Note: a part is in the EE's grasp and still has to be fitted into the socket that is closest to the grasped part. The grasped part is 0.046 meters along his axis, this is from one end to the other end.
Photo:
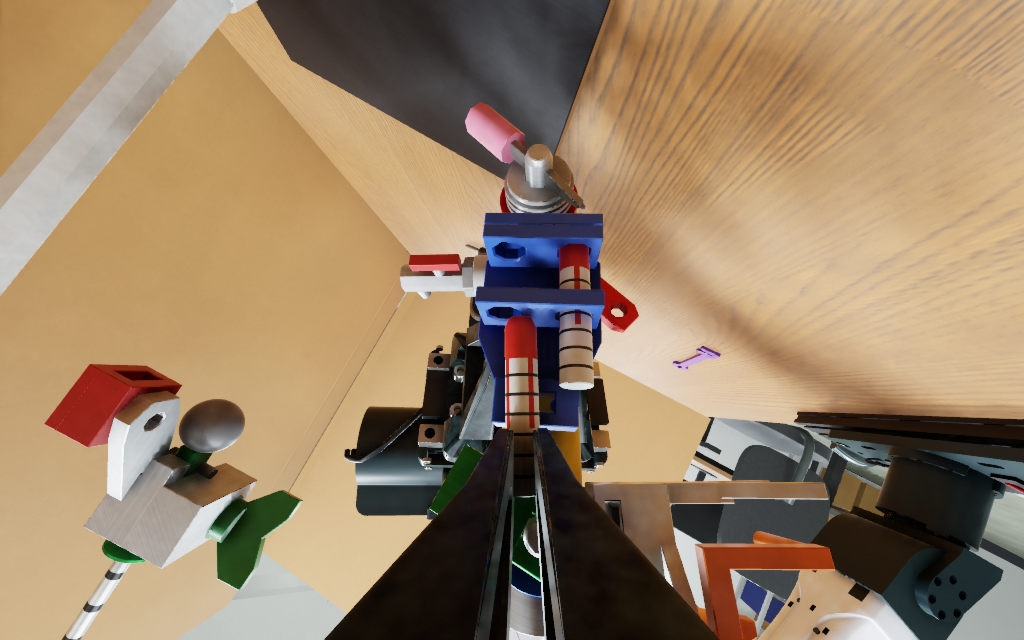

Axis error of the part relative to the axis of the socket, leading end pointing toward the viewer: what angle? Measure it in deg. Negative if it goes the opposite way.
+6
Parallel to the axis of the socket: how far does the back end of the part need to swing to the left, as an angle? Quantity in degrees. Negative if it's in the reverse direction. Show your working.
Leading end at (520, 318)
30 mm back along its center line: (522, 428)
If it were straight, that would be at (514, 427)
The difference has a component of 8.4 px to the right
At about 3.86 px/mm, that's 8.4 / 3.86 = 2.2 mm
Its back end leans asin(2.2 / 30) = 4° that way, so its leading end points to the left
=> +4
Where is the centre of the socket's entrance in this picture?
(504, 314)
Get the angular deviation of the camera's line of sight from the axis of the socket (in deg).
68 degrees
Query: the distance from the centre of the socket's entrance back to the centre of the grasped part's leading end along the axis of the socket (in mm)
1.9 mm
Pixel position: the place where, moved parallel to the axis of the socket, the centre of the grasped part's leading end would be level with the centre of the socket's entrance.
(520, 312)
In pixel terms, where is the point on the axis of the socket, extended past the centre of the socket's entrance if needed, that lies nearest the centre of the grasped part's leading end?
(504, 320)
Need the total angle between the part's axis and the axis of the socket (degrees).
8 degrees
